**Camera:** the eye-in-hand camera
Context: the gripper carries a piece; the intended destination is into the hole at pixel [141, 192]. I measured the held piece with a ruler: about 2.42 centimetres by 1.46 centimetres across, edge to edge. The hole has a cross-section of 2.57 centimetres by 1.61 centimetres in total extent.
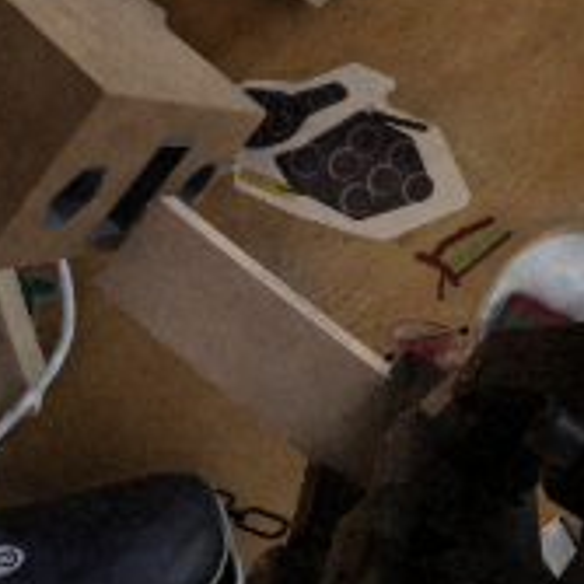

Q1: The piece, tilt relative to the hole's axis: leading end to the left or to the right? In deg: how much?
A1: Left, 3 degrees
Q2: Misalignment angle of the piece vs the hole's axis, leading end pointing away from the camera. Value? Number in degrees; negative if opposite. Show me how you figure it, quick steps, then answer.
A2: If it were straight, the piece would be seen about 74° from end-on
It's seen about 80° from end-on
Its tail end leans 80 - 74 = 6° further from the camera, so its leading end points nearer to the camera
=> -6
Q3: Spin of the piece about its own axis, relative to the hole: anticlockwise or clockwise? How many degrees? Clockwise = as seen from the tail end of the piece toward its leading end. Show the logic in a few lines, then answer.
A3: Across its leading end, its midline runs from x=100, y=279 to x=167, y=196
Matched to the hole, that would run from x=102, y=277 to x=165, y=196
So it's rolled about 8° clockwise
=> Clockwise, 8 degrees
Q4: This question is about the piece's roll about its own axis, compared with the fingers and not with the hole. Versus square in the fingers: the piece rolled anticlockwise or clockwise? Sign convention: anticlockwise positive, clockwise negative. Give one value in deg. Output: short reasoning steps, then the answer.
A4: Across its leading end, its midline runs from x=100, y=279 to x=167, y=196
Square in the fingers, that would run from x=103, y=277 to x=164, y=197
So it's rolled about 11° clockwise
=> -11
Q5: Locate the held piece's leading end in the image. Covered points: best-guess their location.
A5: x=133, y=238
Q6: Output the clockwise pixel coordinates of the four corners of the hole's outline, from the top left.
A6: x=160, y=146, x=191, y=146, x=124, y=232, x=89, y=238
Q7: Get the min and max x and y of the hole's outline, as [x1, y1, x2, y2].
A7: [89, 146, 191, 238]
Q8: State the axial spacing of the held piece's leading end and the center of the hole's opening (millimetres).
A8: 4.2 mm
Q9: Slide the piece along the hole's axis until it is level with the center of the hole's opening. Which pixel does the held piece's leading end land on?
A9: x=120, y=225
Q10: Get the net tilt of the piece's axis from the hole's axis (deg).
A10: 7 degrees
